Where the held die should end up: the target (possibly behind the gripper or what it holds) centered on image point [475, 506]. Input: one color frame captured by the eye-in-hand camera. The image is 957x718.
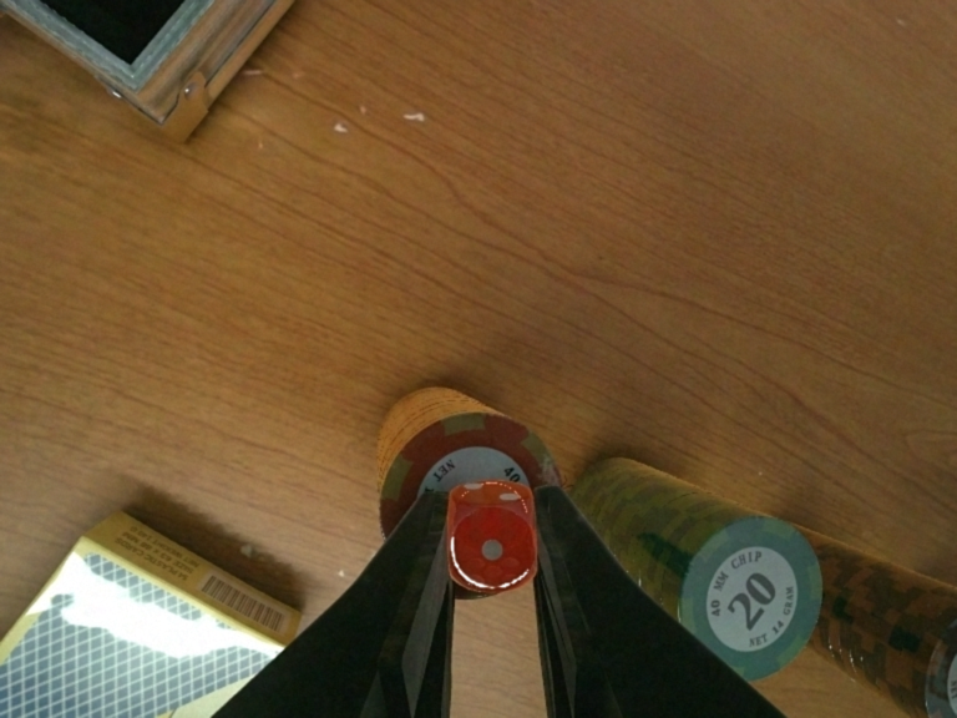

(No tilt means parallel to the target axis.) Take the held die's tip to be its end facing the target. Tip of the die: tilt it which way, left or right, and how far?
13° to the left

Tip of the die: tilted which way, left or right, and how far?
13° to the right

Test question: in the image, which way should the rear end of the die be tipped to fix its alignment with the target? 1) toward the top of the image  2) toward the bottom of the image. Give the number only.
1

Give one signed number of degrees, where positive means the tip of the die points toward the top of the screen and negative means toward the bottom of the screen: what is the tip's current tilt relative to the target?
2

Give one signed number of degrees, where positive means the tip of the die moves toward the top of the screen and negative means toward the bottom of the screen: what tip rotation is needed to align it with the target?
-2

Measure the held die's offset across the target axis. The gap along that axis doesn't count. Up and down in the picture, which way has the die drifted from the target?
Down

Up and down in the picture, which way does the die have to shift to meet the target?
Up

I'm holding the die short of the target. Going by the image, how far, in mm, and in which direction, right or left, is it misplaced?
3 mm, right

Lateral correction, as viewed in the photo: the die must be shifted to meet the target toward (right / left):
Left
